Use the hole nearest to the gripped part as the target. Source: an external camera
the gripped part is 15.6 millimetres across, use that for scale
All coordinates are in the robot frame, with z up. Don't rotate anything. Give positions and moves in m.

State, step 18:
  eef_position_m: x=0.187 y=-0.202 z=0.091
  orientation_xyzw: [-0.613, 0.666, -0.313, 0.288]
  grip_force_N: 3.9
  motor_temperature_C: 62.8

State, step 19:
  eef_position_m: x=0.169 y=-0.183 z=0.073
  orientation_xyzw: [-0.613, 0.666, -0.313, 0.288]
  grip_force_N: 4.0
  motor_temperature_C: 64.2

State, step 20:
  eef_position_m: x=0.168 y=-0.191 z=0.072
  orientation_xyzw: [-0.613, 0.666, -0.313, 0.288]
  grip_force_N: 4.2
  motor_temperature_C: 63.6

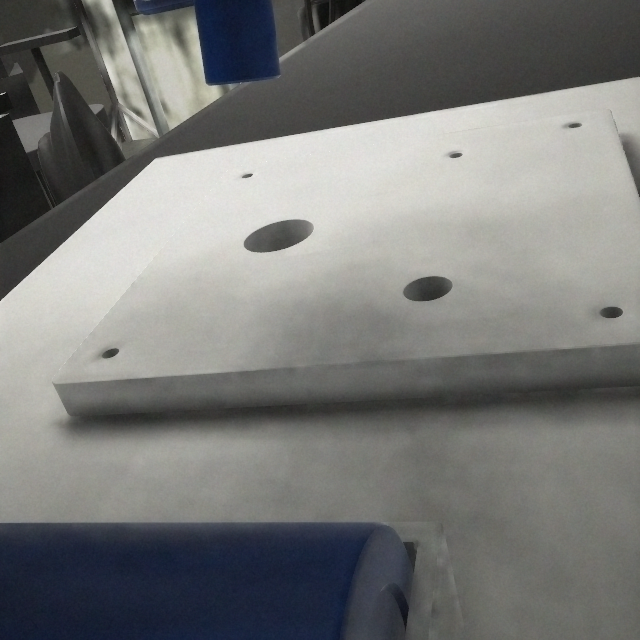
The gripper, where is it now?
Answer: x=0.168 y=-0.191 z=0.072
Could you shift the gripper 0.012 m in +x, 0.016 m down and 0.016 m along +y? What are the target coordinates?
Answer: x=0.180 y=-0.175 z=0.056
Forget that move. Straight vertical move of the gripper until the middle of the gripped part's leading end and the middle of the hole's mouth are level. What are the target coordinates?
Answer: x=0.168 y=-0.191 z=0.037
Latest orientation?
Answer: [-0.613, 0.666, -0.313, 0.288]
